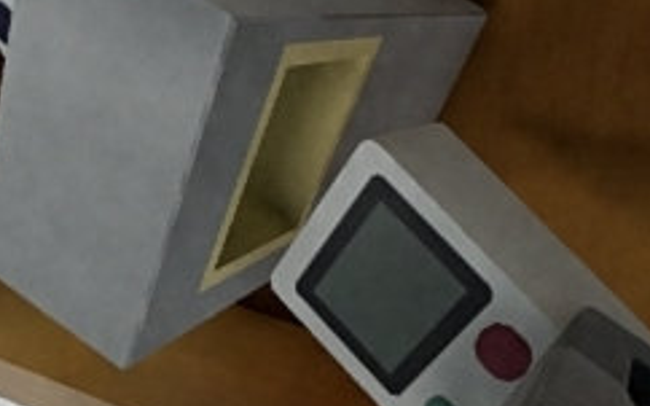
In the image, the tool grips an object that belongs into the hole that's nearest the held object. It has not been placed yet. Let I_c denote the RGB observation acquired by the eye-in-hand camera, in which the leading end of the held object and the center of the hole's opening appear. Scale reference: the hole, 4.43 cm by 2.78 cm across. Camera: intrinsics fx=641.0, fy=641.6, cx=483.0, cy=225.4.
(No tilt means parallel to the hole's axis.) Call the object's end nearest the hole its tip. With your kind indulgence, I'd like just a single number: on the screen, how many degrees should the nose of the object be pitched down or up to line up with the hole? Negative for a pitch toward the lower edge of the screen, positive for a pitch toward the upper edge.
-12.2°

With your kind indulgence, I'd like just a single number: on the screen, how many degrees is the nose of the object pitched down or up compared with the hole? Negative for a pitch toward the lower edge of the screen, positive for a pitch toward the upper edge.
+12.2°
